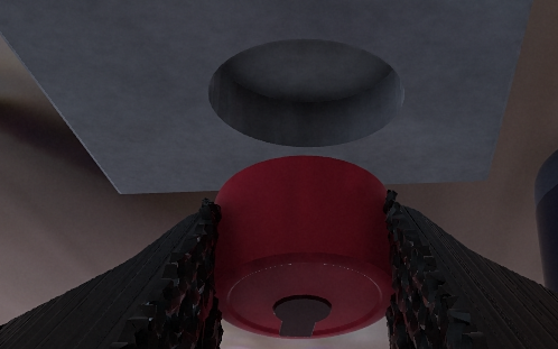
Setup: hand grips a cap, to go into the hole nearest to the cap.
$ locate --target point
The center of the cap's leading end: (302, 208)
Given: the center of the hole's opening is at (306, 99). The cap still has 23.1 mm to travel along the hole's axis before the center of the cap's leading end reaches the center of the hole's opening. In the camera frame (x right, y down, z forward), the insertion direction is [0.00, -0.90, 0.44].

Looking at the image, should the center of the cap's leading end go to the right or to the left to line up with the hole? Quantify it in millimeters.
0.4 mm right
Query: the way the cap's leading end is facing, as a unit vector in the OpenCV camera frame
[-0.03, -0.82, 0.58]
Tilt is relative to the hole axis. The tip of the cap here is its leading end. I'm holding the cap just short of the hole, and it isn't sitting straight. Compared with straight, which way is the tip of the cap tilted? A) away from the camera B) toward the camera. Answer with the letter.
A
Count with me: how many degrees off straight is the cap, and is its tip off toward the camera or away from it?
9 degrees, away from the camera.
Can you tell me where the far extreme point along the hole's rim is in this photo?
(305, 147)
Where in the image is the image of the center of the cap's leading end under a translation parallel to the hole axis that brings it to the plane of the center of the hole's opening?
(304, 100)
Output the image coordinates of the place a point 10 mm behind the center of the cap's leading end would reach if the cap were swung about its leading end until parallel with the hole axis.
(302, 260)
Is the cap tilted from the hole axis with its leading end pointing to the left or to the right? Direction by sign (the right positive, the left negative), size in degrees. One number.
-2
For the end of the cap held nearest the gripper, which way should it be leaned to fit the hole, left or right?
left
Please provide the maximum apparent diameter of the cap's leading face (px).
176
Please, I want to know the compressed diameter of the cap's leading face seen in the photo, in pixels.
99
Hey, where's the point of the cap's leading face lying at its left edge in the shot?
(214, 209)
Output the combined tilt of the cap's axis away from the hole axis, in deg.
10
